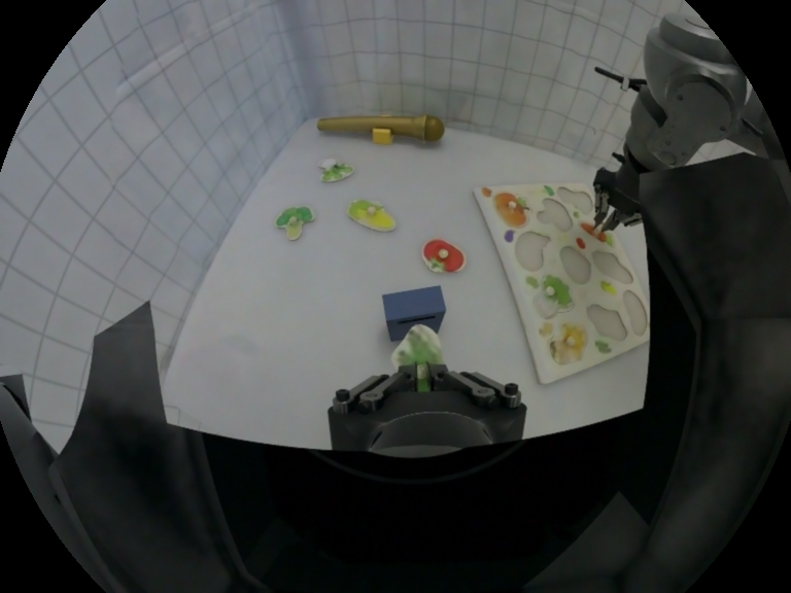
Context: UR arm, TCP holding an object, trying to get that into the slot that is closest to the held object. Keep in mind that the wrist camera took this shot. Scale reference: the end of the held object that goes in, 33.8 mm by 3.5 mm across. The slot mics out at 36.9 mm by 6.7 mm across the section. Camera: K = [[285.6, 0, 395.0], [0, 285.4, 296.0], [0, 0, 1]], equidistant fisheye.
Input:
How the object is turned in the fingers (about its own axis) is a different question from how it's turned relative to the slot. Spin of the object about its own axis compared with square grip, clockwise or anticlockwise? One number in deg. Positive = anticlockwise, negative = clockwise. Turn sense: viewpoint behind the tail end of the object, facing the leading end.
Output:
+8
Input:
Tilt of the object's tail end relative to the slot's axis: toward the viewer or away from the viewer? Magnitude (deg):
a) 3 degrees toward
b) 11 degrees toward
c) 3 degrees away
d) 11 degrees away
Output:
d
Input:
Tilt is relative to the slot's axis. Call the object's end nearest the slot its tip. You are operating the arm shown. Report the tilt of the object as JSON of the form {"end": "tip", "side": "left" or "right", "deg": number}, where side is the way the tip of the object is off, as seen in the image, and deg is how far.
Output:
{"end": "tip", "side": "right", "deg": 6}
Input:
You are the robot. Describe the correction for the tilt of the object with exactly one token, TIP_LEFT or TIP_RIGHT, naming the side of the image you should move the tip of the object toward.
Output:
TIP_LEFT
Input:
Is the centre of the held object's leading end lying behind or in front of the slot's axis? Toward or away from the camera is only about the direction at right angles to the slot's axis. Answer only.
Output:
In front
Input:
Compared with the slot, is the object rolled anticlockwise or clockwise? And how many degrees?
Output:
Anticlockwise, 11 degrees
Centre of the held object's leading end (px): [418, 324]
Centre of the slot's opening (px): [416, 319]
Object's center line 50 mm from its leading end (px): [423, 382]
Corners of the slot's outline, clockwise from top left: [397, 322], [436, 315], [435, 317], [397, 324]
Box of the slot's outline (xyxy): [397, 315, 436, 324]
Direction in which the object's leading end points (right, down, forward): [-0.08, -0.98, 0.20]
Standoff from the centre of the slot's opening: 10.6 mm
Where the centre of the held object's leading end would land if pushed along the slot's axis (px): [416, 313]
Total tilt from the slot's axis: 12 degrees
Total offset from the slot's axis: 18.8 mm
